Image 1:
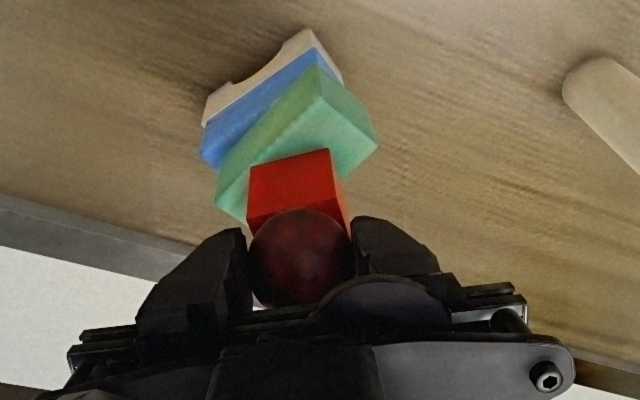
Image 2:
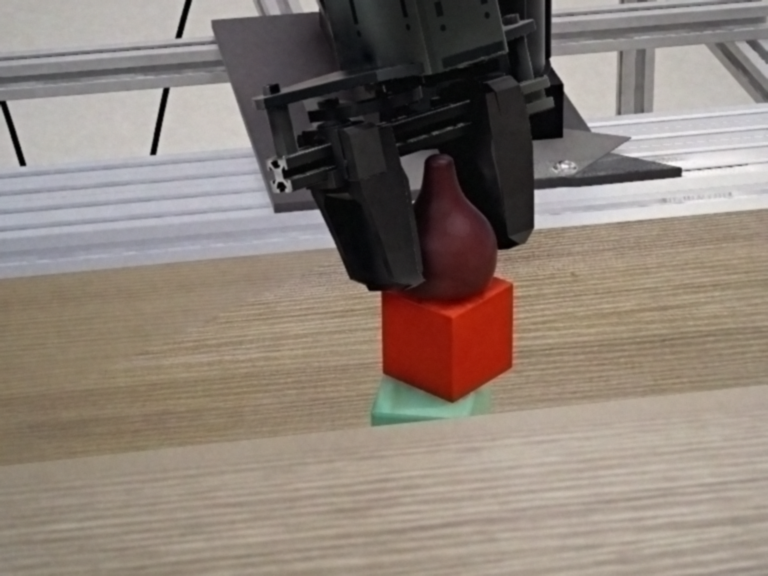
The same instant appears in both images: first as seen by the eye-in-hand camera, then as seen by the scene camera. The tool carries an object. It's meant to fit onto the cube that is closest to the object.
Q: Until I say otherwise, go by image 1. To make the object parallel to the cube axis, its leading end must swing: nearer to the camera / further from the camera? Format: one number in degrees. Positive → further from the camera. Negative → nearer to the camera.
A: -4.1
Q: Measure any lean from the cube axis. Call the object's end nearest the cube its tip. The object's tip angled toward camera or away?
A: away
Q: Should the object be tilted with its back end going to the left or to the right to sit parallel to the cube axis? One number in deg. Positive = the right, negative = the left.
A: -0.4
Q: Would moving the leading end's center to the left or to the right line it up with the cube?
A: right
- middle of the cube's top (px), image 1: (302, 241)
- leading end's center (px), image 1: (300, 245)
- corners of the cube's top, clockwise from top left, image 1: (241, 220), (335, 195), (357, 261), (272, 282)
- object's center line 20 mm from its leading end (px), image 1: (303, 289)
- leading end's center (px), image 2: (444, 281)
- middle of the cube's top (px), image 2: (446, 285)
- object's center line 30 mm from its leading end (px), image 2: (440, 186)
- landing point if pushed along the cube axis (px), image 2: (444, 286)
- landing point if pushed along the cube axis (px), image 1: (300, 241)
